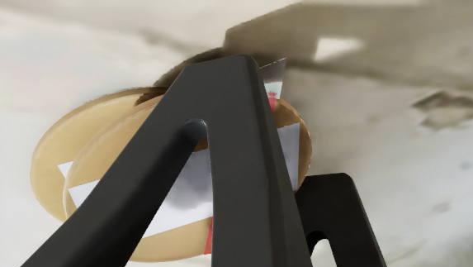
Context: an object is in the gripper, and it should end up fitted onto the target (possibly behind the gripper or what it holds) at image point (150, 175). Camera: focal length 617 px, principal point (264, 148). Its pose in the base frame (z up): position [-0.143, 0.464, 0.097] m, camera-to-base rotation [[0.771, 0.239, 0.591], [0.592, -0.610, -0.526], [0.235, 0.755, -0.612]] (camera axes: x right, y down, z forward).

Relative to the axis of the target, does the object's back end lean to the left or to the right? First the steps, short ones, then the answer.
Leading end at (193, 181)
10 mm back along its center line: (205, 215)
If it were straight, that would be at (201, 218)
The difference has a component of 5.2 px to the right
At about 4.72 px/mm, that's 5.2 / 4.72 = 1.1 mm
Its back end leans asin(1.1 / 10) = 6° that way, so its leading end points to the left
Answer: Right
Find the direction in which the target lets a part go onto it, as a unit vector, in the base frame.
[0.00, 0.00, -1.00]
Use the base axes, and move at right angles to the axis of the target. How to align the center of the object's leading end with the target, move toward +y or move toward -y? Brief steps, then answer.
Move to the right ≈ -9.4 mm, along [0.80, 0.60, 0.00]
Move away from the viewer ≈ 10.7 mm, along [0.60, -0.80, 0.00]
y: -9.4 × 0.6 + 10.7 × -0.8 = -14.2 mm
Answer: -y
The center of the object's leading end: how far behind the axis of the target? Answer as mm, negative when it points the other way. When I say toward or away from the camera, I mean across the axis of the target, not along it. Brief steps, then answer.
Leading end at (193, 181), target at (150, 175)
Gap along the axis ≈ 12.1 mm
Pushed straight on, it lands at (184, 140)
Its miss has a component of 28.0 px toward the viewer
Scale that way ≈ 2.62 px/mm
Offset = 28.0 / 2.62 = 10.7 mm
Answer: -10.7
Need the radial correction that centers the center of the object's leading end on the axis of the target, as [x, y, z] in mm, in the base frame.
[-1.1, -14.2, 0.0]
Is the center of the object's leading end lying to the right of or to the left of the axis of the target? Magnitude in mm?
Right, 9.4 mm
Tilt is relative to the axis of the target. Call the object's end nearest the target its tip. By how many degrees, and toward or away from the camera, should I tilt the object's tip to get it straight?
2 degrees, toward the camera.
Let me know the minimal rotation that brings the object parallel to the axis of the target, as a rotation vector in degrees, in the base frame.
[5, -4, 0]
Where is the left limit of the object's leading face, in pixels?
(66, 216)
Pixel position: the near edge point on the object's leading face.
(180, 89)
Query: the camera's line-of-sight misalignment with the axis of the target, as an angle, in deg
52 deg
